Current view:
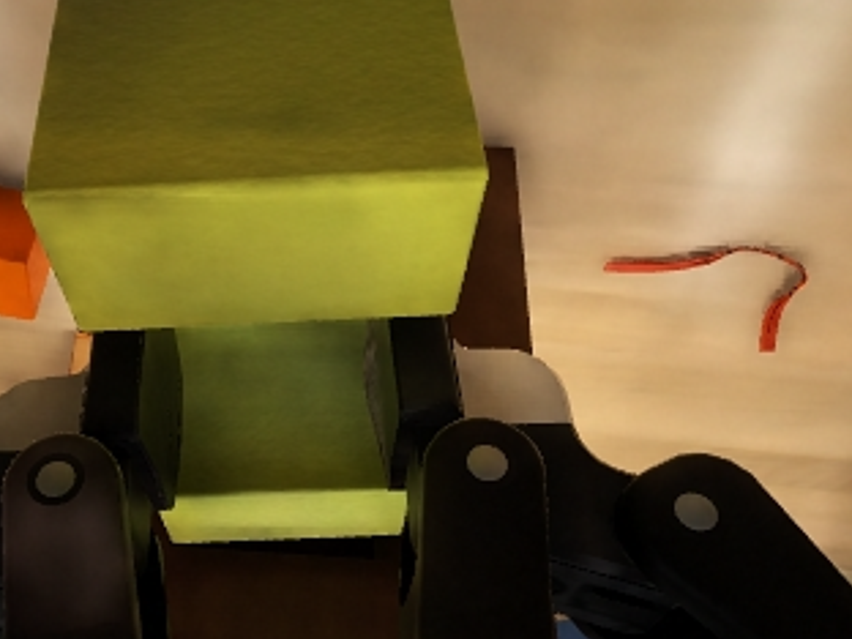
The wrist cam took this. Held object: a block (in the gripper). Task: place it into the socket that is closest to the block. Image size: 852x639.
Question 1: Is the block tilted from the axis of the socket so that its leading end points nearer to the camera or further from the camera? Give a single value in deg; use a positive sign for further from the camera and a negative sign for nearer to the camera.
0
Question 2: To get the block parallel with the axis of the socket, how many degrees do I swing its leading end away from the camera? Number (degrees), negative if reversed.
0
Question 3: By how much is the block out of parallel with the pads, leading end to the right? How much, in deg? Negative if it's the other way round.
0
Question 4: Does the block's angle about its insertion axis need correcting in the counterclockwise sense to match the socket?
No.
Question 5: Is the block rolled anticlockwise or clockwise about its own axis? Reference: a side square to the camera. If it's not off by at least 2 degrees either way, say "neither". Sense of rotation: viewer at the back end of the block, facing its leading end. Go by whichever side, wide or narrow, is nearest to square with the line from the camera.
Clockwise
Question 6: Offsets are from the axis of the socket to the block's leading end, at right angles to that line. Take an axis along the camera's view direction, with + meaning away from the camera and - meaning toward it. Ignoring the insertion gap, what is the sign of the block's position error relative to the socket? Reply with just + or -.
-
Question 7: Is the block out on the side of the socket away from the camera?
No
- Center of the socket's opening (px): [284, 454]
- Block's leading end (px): [283, 438]
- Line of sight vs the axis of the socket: 27 degrees
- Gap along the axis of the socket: 10 mm
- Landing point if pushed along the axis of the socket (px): [285, 463]
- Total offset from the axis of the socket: 2 mm
